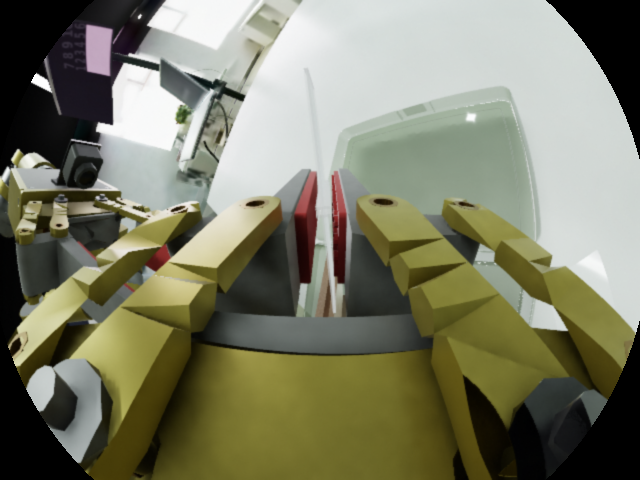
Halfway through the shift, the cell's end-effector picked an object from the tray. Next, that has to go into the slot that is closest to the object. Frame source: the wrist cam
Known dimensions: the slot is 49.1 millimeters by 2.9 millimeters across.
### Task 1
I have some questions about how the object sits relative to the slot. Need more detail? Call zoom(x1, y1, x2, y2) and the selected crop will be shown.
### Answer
zoom(150, 80, 540, 470)
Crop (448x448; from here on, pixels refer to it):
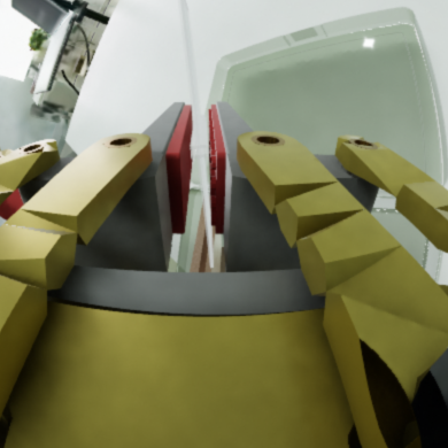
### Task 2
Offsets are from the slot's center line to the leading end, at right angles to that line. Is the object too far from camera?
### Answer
Yes
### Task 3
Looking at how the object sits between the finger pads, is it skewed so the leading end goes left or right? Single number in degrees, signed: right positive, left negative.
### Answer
5
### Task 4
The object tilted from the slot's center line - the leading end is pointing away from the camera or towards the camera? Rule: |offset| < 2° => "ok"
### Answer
ok
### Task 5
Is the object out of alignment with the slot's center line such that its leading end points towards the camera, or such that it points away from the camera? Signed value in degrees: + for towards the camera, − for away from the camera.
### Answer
-1
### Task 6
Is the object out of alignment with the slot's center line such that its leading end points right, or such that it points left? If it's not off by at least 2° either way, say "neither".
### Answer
neither
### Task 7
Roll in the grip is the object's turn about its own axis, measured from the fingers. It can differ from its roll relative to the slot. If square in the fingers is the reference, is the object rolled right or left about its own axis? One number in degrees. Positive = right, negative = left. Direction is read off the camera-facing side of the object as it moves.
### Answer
0
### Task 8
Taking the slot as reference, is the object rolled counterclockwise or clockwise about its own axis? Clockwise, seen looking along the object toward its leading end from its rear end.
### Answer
Counterclockwise
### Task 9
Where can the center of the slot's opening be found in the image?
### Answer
[206, 240]
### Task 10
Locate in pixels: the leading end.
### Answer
[211, 236]
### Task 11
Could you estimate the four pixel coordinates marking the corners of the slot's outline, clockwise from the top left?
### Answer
[207, 214], [212, 214], [204, 275], [198, 275]
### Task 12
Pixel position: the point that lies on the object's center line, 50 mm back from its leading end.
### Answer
[201, 144]
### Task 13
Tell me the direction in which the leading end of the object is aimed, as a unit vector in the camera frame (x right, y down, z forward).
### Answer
[0.11, 0.88, 0.46]
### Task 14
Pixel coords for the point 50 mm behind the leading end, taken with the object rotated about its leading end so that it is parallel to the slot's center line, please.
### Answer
[203, 143]
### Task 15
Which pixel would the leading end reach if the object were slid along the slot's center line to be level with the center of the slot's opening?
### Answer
[211, 238]
